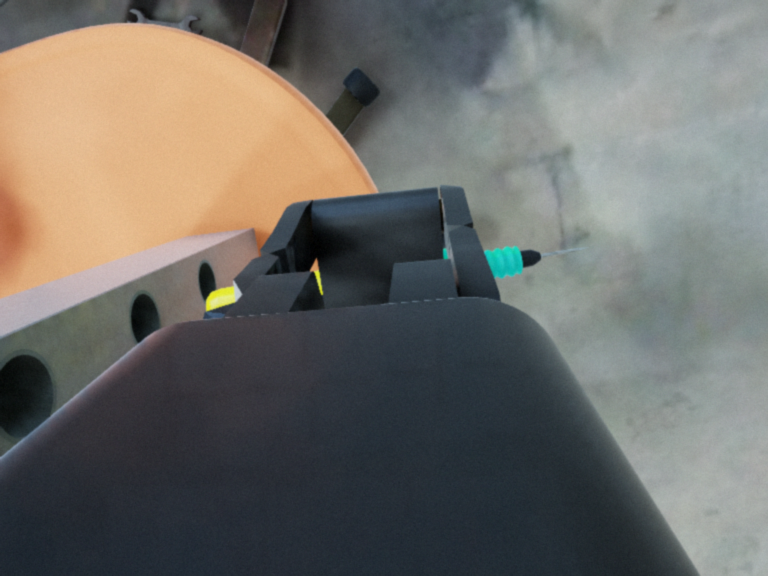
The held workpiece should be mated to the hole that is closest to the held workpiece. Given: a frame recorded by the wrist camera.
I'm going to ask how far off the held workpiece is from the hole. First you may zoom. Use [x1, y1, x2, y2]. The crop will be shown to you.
[90, 240, 240, 390]
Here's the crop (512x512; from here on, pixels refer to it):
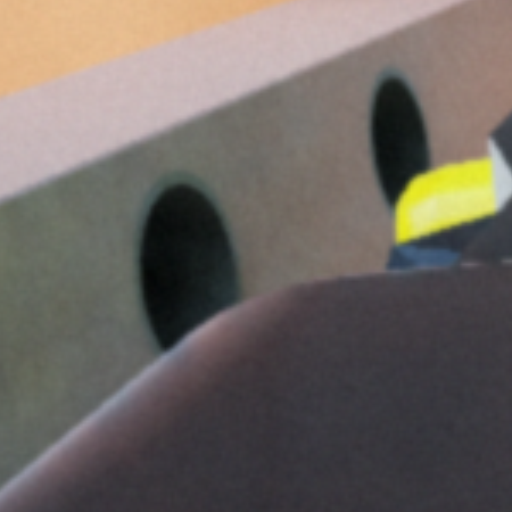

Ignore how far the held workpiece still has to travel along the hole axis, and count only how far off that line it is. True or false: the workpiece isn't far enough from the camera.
True

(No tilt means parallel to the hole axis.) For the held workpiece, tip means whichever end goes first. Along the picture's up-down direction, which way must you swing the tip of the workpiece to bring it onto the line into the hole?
Upward

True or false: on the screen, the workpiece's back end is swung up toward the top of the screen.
True

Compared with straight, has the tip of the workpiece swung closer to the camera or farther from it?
closer
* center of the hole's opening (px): (191, 278)
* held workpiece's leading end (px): (406, 254)
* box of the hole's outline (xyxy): [140, 184, 236, 374]
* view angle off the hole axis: 63°
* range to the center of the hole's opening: 20.3 cm
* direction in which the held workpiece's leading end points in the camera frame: [-0.98, 0.17, -0.09]

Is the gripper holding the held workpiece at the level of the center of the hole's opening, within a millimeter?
no
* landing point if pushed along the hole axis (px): (171, 281)
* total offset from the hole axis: 4 mm
